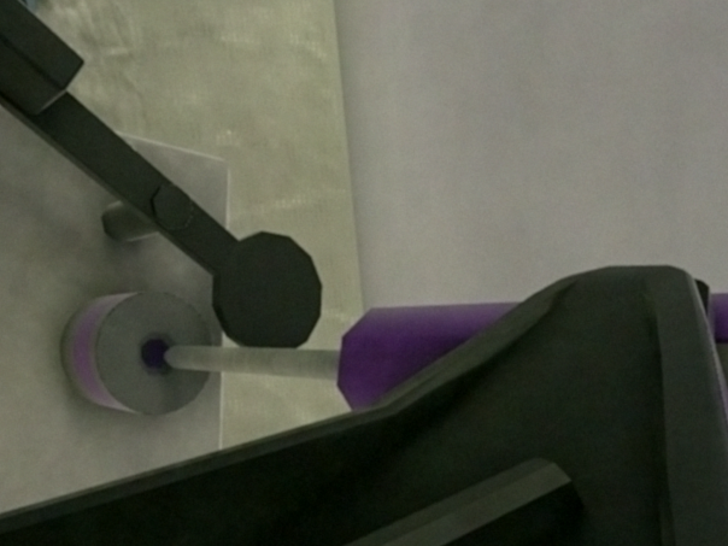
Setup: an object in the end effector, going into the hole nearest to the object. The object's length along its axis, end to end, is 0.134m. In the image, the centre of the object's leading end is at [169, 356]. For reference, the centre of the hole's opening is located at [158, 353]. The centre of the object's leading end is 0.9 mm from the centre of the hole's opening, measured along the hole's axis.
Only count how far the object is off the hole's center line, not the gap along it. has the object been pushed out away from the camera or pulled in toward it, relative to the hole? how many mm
pushed out away from the camera, 2.2 mm

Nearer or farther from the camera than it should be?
farther
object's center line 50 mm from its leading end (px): [299, 363]
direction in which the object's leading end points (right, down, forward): [-0.67, -0.08, 0.74]
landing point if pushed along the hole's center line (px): [167, 356]
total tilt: 0.7 degrees
